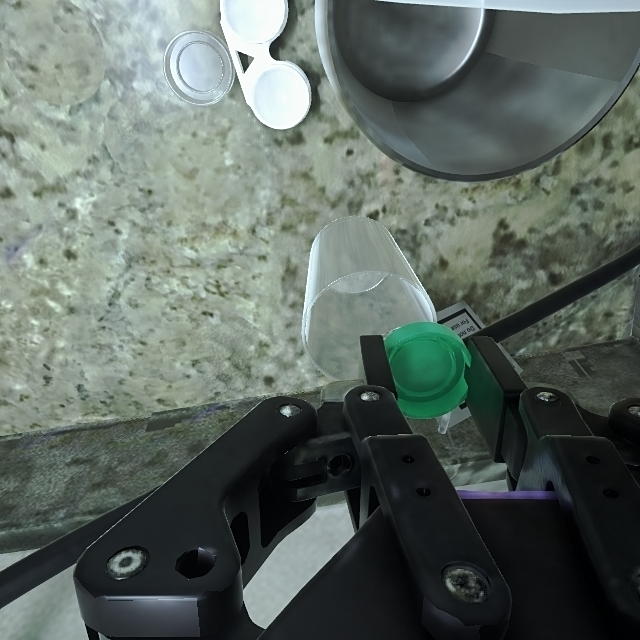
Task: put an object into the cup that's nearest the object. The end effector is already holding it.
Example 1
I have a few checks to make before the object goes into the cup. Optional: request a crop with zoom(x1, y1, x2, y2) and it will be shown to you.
zoom(260, 180, 570, 490)
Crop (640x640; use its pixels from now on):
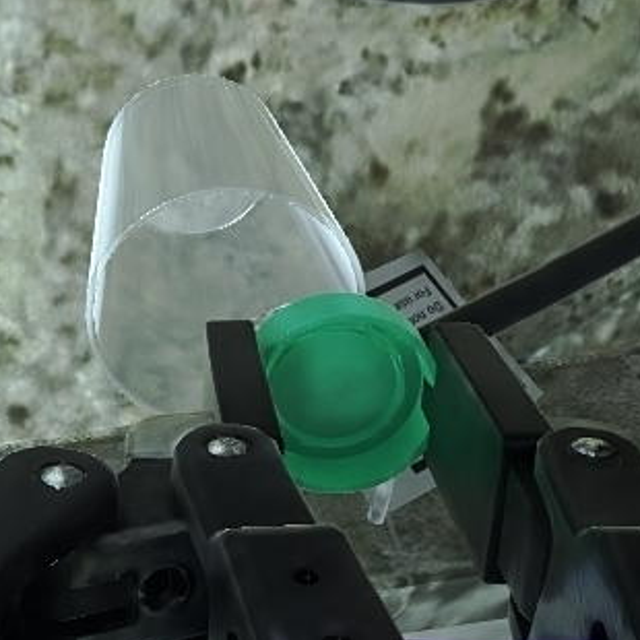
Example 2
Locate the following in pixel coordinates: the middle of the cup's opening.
(226, 314)
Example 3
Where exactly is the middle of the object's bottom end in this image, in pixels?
(331, 379)
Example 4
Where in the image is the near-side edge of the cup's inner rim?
(191, 198)
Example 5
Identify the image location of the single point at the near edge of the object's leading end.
(309, 293)
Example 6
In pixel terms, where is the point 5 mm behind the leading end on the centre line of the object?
(337, 393)
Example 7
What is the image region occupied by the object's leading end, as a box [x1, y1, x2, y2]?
[236, 290, 428, 462]
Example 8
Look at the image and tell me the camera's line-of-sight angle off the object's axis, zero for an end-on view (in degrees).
28
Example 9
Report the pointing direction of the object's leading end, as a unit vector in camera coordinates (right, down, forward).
[0.02, -0.37, 0.93]
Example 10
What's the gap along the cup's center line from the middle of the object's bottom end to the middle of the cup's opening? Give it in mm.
36 mm
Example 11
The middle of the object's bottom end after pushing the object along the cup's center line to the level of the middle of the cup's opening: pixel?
(294, 270)
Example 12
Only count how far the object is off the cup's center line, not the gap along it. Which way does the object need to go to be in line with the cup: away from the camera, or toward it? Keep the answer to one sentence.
It needs to go away from the camera.
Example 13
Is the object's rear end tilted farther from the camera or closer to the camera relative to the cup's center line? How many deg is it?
8 degrees closer
